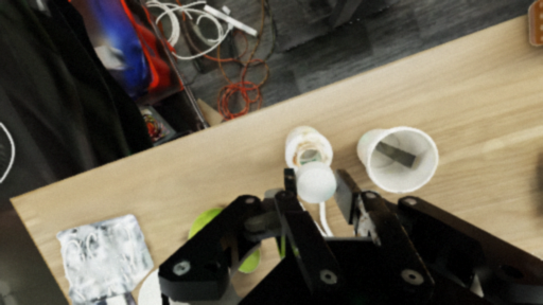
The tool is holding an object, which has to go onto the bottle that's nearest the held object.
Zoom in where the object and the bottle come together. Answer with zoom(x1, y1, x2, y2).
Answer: zoom(260, 130, 370, 240)
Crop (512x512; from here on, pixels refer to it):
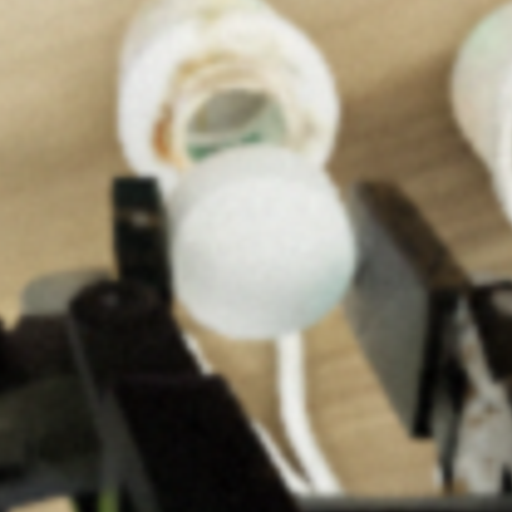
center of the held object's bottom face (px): [251, 225]
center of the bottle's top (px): [238, 142]
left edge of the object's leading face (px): [160, 225]
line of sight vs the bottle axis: 14°
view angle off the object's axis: 30°

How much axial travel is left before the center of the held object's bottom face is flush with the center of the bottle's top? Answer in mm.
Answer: Hard to tell from nearly end-on: roughly 19 to 39 mm. A side view would settle it.
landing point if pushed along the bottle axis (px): [234, 174]
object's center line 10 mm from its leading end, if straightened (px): [258, 246]

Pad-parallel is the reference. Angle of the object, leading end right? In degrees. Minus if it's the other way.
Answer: +1

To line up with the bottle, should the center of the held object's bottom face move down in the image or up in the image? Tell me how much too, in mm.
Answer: 5.9 mm up

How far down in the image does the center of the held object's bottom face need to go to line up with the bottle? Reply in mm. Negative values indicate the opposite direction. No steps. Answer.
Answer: -5.9

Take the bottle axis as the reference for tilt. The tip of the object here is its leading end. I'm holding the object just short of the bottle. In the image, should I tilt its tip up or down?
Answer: Down

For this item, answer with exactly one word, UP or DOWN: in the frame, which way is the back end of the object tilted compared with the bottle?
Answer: DOWN
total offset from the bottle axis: 5.9 mm
